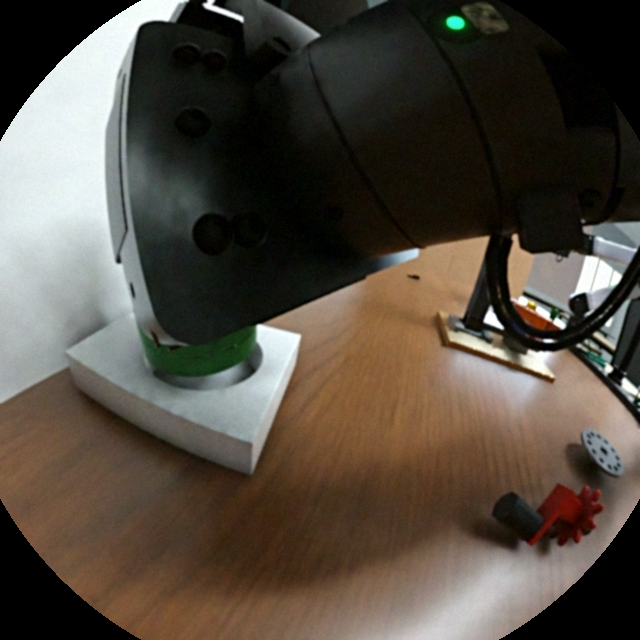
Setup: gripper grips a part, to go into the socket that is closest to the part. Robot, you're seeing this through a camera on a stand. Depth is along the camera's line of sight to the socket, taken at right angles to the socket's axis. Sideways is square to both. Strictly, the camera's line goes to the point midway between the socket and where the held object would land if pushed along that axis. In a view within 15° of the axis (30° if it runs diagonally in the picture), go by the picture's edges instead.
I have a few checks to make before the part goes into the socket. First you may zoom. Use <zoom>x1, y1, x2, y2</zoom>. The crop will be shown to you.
<zoom>80, 250, 300, 470</zoom>
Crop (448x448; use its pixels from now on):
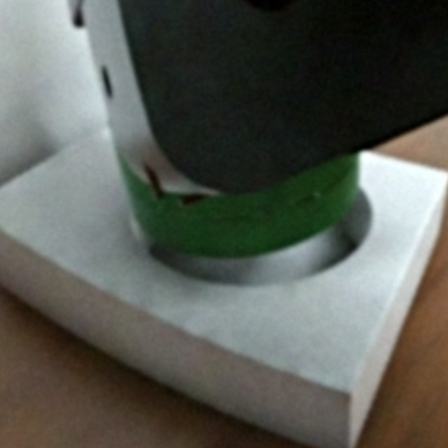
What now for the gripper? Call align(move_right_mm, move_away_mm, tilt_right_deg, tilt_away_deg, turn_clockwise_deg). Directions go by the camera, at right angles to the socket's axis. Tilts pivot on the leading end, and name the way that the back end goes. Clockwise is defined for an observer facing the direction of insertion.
align(2.7, -3.1, 5, 5, 0)
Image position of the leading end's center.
[242, 174]
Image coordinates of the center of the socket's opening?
[251, 203]
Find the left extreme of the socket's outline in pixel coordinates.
[132, 203]
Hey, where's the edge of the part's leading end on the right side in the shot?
[358, 165]
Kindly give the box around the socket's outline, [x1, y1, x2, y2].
[131, 148, 373, 286]
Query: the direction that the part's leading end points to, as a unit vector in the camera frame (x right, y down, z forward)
[-0.16, 0.85, 0.50]
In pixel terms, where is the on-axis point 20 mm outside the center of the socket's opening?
[251, 143]
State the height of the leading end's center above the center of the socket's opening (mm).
8.2 mm
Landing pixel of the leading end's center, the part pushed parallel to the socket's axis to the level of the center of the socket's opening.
[243, 198]
